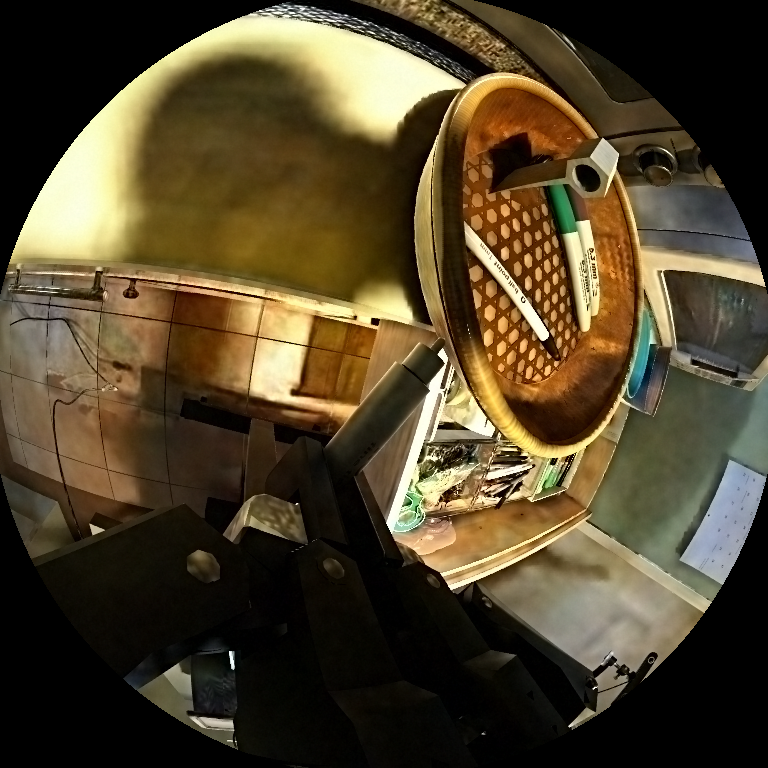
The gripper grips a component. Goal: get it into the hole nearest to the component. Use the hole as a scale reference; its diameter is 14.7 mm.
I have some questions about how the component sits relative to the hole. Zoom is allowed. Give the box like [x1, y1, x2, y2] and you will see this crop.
[250, 100, 700, 550]
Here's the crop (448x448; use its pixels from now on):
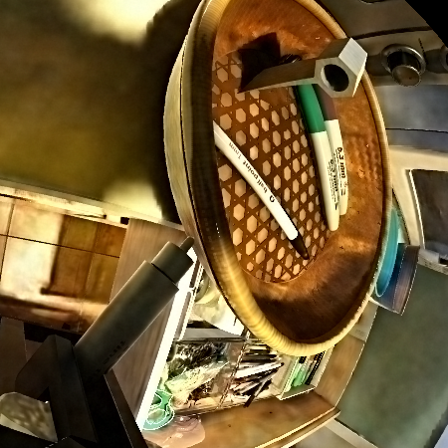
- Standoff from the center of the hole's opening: 112.1 mm
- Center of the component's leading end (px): [193, 237]
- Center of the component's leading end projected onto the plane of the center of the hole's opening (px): [320, 73]
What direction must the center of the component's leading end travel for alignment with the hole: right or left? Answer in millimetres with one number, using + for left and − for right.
-6.5
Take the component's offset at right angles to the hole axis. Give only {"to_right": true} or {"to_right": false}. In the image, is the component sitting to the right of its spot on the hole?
{"to_right": false}
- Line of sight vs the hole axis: 26.2°
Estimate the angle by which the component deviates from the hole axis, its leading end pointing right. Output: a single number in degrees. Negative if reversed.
1.0
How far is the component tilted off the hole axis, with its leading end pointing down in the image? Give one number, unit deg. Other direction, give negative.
-4.7
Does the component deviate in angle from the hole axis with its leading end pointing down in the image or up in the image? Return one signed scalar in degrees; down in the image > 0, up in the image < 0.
-4.7
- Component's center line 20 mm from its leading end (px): [145, 293]
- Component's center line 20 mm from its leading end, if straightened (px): [146, 294]
